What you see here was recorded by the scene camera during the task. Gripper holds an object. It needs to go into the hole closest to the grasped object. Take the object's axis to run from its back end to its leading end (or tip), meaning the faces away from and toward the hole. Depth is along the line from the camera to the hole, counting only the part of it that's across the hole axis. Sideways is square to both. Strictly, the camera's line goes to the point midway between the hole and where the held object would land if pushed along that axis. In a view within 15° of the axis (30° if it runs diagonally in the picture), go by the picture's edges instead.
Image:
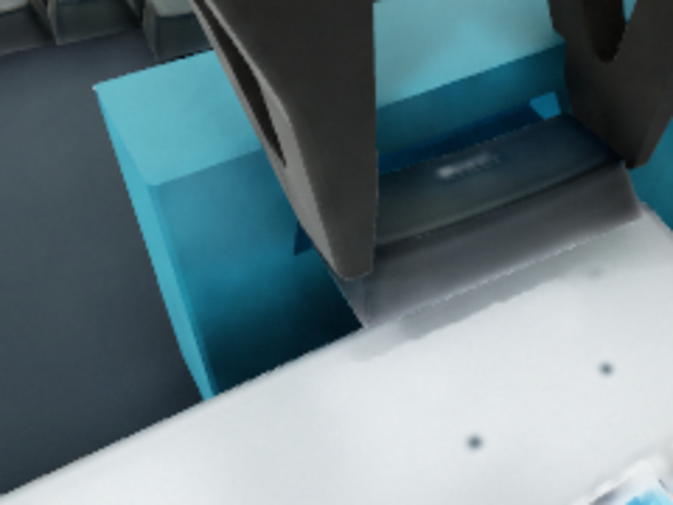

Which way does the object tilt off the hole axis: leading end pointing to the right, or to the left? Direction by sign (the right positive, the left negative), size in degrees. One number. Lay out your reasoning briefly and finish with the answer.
Leading end at (453, 167)
10 mm back along its center line: (488, 207)
If it were straight, that would be at (489, 207)
The difference has a component of 0.6 px to the left
At about 7.61 px/mm, that's 0.6 / 7.61 = 0.1 mm
Its back end leans asin(0.1 / 10) = 1° that way, so its leading end points to the right
=> 1
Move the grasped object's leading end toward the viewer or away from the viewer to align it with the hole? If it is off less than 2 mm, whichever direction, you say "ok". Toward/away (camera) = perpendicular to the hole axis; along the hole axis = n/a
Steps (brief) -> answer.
Leading end at (453, 167), hole at (439, 165)
Gap along the axis ≈ 1.0 mm
Pushed straight in, it lands at (449, 163)
Its miss has a component of 4.7 px away from the viewer
Scale that way ≈ 5.0 px/mm
Offset = 4.7 / 5.0 = 0.9 mm
=> ok
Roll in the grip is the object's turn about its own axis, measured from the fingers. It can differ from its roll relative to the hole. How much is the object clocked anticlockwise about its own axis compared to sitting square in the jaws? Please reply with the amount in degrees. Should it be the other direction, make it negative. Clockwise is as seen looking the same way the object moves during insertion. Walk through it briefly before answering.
Across its leading end, its midline runs from (308, 215) to (576, 126)
Square in the fingers, that would run from (308, 218) to (577, 123)
So it's rolled about 1° clockwise
=> -1
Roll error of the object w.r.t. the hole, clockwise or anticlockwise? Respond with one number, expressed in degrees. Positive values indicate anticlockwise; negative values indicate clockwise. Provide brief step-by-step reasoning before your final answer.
Across its leading end, its midline runs from (308, 215) to (576, 126)
Matched to the hole, that would run from (309, 222) to (577, 119)
So it's rolled about 3° clockwise
=> -3
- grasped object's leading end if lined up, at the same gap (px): (443, 169)
